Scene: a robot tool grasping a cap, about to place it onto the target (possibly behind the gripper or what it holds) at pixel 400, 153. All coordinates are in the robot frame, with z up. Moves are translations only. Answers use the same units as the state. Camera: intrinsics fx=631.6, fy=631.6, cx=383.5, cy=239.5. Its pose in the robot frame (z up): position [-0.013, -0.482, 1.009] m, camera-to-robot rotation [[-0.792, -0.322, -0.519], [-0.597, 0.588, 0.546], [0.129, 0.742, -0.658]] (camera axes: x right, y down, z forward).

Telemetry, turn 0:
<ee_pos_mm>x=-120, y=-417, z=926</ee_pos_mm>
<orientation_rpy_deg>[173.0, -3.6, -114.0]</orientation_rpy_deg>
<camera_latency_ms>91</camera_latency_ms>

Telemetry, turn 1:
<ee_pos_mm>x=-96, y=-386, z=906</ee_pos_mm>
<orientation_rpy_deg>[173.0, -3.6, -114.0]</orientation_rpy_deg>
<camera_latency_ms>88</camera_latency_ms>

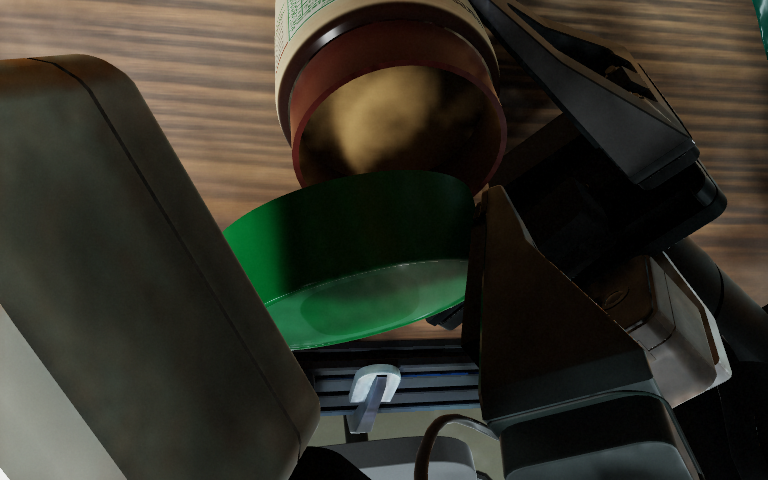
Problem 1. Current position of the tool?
x=-96, y=-386, z=906

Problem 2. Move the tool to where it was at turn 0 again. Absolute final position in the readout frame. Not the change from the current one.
x=-120, y=-417, z=926

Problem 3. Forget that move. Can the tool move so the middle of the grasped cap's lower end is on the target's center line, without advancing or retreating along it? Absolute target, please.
x=-106, y=-402, z=906
